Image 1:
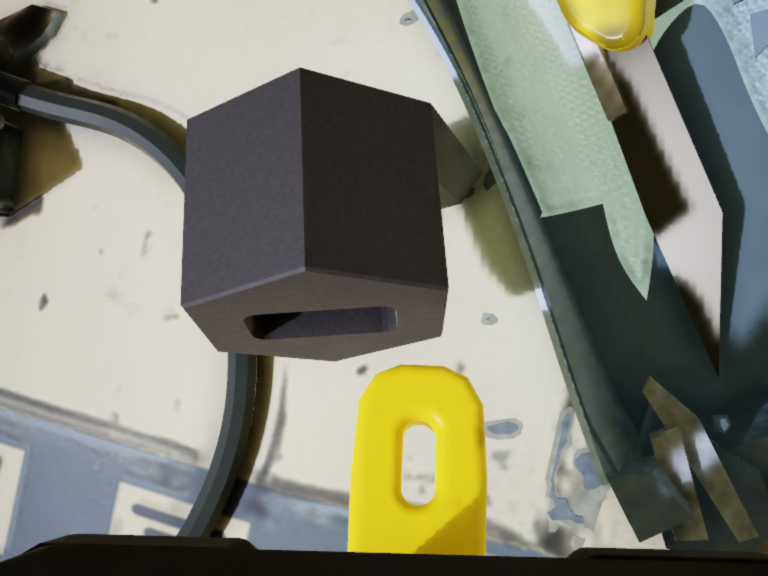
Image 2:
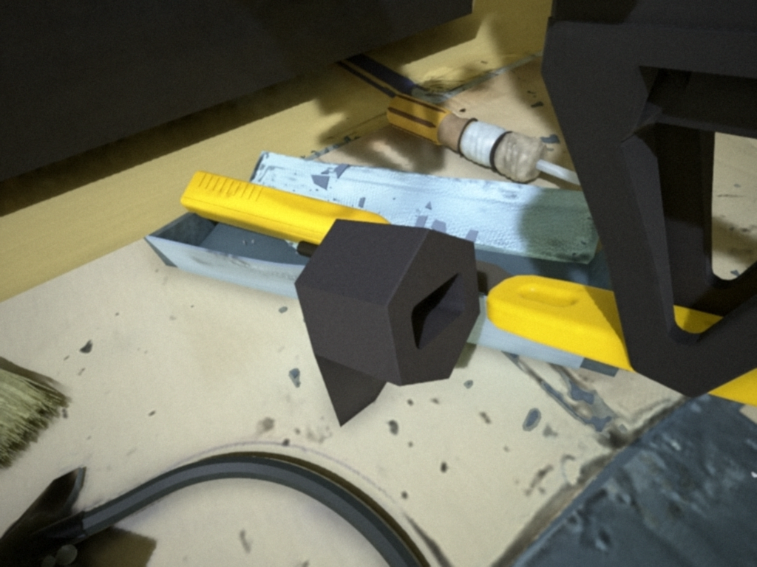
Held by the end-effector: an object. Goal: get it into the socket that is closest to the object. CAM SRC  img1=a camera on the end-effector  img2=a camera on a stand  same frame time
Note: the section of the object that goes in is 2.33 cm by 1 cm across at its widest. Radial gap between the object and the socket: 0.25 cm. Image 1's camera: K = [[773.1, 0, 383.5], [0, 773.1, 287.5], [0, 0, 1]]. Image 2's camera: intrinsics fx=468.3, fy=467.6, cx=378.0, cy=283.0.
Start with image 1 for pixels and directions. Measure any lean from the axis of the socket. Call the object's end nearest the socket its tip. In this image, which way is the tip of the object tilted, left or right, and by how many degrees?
Right, 6 degrees
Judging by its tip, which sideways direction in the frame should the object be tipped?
Left
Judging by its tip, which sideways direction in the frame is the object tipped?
Right
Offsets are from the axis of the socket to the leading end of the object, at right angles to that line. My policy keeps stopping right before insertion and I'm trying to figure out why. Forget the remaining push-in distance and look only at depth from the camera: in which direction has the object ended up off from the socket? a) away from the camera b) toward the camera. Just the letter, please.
a
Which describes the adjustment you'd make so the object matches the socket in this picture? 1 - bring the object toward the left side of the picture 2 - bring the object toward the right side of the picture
1
